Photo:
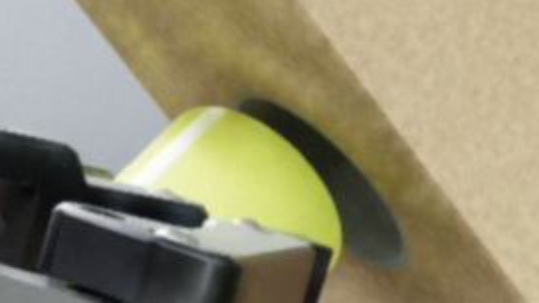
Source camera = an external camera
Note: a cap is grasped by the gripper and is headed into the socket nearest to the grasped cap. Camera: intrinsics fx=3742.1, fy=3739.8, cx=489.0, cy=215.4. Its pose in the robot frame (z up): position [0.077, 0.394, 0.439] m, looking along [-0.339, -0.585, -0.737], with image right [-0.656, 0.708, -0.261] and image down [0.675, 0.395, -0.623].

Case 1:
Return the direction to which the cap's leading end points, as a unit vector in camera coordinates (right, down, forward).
[0.55, -0.59, 0.59]
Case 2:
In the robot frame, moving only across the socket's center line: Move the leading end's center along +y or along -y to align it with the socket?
+y
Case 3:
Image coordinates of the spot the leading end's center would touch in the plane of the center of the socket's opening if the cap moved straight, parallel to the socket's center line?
(294, 153)
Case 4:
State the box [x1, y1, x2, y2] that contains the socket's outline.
[238, 98, 402, 261]
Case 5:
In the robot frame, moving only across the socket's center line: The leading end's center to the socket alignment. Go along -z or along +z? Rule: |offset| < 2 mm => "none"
-z
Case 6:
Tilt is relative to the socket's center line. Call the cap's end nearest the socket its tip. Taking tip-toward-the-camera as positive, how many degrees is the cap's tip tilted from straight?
-16 degrees
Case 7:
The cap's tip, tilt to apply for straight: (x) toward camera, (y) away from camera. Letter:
x
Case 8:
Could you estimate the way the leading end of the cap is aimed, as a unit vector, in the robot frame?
[-0.96, -0.19, -0.21]
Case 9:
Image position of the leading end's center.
(254, 193)
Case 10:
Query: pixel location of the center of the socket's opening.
(319, 180)
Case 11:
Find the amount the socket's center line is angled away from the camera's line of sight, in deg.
72°
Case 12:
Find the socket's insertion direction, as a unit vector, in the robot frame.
[-1.00, 0.00, 0.00]
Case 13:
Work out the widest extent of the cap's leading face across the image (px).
215 px
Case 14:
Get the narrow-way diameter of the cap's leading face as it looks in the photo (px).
120 px
